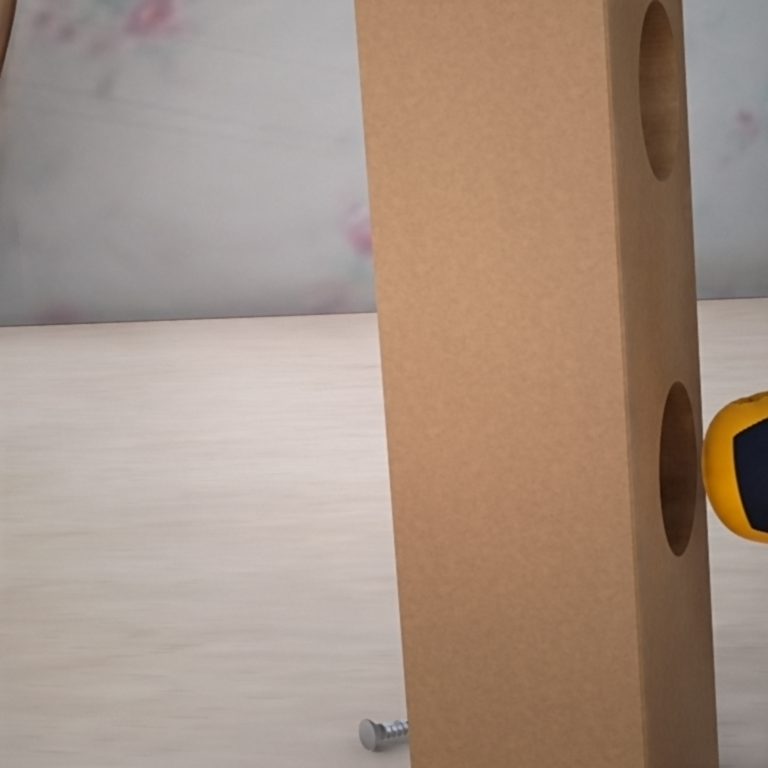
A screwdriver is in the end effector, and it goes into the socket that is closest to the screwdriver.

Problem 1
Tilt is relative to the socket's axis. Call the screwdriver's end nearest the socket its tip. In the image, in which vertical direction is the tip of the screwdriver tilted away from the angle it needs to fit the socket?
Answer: Down
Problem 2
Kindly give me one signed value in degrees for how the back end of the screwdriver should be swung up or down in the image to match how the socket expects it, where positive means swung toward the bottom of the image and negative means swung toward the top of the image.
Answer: +7.3°
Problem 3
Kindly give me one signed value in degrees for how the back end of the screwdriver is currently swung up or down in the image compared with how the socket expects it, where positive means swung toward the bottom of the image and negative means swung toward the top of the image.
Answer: -7.3°
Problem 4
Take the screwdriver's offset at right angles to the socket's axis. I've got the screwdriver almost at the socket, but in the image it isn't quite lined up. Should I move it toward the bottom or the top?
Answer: top
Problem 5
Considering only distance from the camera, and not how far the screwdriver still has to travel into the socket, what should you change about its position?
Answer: Move it farther from the camera
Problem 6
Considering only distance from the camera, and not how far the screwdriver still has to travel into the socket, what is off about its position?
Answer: It is too close to the camera
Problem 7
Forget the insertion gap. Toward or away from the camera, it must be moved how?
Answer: Away from the camera
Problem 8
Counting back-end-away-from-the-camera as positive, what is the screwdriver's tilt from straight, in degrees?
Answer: -8.6 degrees
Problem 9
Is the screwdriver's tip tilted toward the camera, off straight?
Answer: No.
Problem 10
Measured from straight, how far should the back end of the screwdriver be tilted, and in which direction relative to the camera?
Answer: 8.6°, away from the camera
